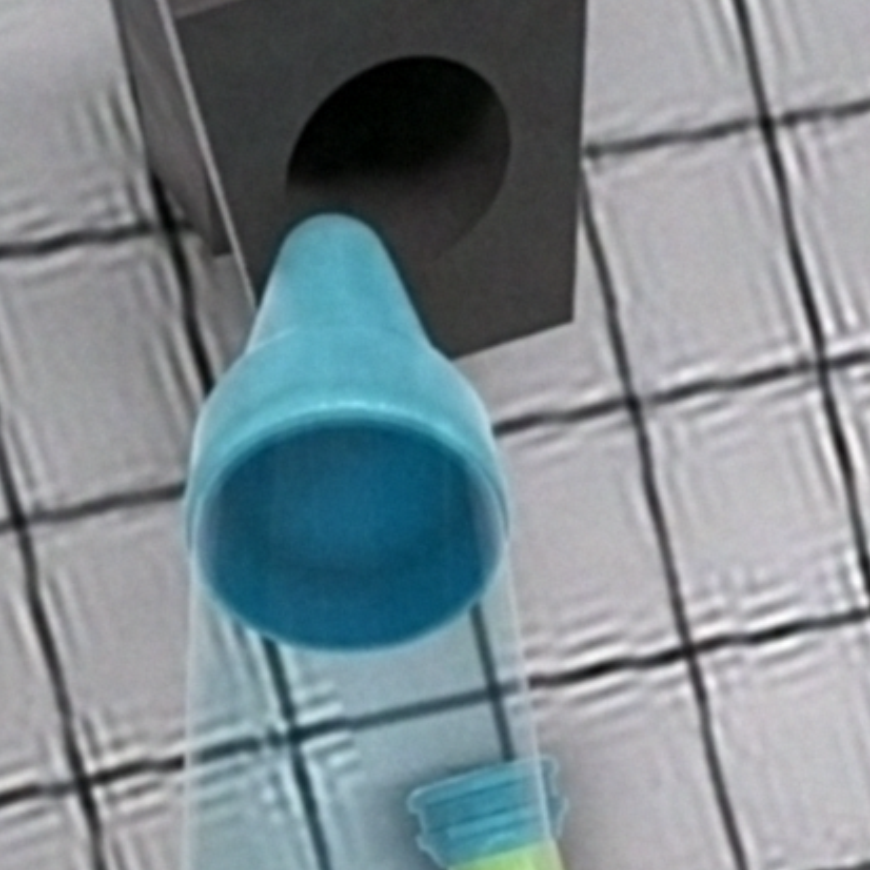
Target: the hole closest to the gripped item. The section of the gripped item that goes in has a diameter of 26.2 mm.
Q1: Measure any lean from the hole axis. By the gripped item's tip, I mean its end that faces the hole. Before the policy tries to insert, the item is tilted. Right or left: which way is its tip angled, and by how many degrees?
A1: Right, 9 degrees
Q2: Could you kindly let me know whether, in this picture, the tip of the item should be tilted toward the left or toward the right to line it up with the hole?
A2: The tip should be tilted toward the left.
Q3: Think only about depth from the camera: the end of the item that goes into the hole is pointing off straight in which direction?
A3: Away from the camera
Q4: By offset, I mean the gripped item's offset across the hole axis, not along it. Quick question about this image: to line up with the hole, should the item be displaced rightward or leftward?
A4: It should be displaced rightward.
